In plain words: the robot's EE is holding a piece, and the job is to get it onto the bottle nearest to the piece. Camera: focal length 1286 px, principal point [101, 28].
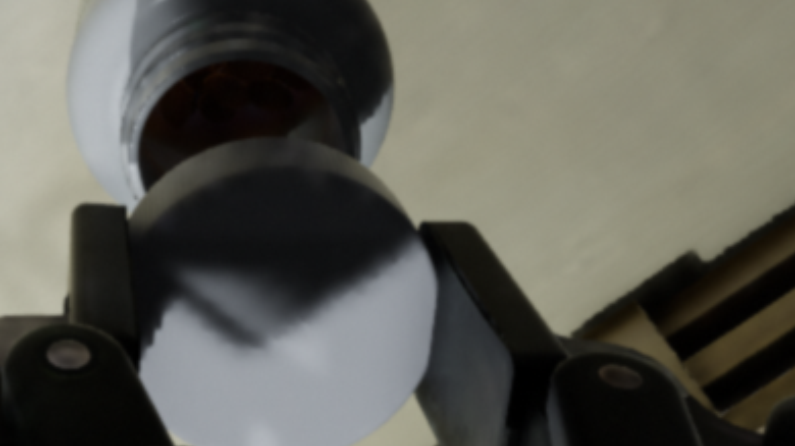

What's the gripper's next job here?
Swing the piece's tail end 3.5 deg left and 2.6 deg to the far side, pivoting on its leading end. Move the piece 4.2 mm to the near side. Then slide it straight on.
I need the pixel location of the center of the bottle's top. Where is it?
[241, 157]
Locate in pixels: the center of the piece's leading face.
[265, 282]
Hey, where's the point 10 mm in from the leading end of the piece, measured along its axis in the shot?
[277, 318]
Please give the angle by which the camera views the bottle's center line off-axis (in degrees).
23.9
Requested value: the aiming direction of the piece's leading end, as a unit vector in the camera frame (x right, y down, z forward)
[-0.02, -0.25, 0.97]
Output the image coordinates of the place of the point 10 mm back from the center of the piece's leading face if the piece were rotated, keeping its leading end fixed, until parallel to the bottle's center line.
[273, 322]
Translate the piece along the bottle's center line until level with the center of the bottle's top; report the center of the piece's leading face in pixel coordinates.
[246, 182]
